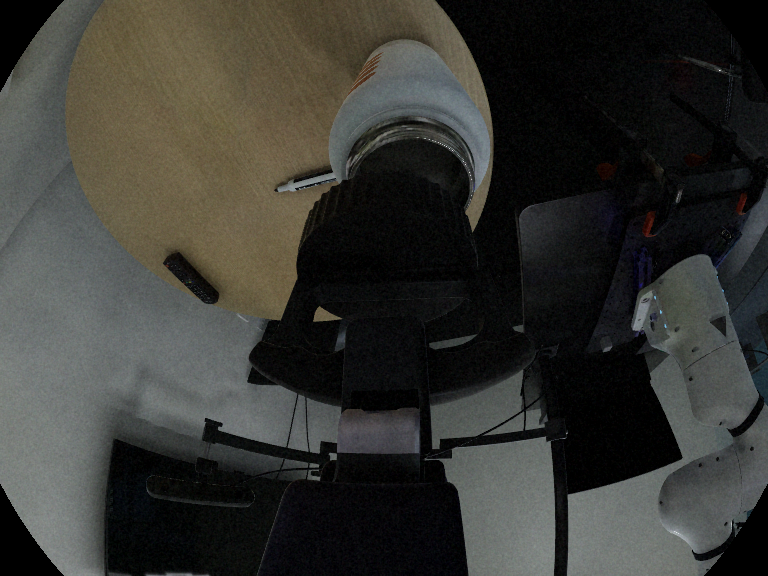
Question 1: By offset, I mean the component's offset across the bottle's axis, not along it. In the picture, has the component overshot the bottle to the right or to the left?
It has overshot to the left.

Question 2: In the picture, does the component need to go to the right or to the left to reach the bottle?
It needs to go to the right.

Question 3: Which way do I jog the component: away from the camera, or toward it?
toward

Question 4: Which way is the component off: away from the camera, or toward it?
away

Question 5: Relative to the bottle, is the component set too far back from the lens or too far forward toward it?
Too far back from the lens, 7.3 mm.
